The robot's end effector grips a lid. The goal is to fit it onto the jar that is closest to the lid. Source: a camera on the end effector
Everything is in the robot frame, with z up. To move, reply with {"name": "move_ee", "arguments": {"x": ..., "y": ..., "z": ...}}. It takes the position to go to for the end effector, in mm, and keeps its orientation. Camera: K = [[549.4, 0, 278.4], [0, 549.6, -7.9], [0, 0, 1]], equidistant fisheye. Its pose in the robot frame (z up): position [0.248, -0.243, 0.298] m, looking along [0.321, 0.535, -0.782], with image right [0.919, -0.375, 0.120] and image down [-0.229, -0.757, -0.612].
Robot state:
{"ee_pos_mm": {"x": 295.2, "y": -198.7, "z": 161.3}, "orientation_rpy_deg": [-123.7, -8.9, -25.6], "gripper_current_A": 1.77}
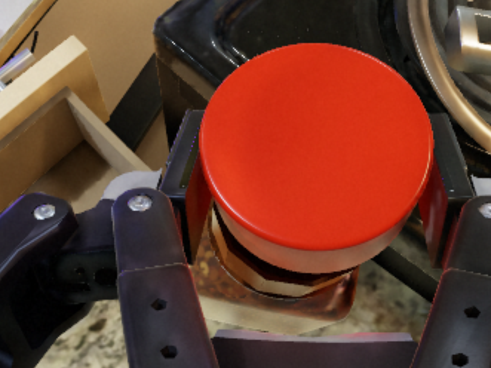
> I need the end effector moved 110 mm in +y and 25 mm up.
{"name": "move_ee", "arguments": {"x": 295.2, "y": -88.7, "z": 186.3}}
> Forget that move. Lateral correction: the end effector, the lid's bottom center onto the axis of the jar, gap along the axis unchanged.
{"name": "move_ee", "arguments": {"x": 290.9, "y": -202.0, "z": 161.3}}
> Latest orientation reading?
[-123.7, -8.9, -25.6]
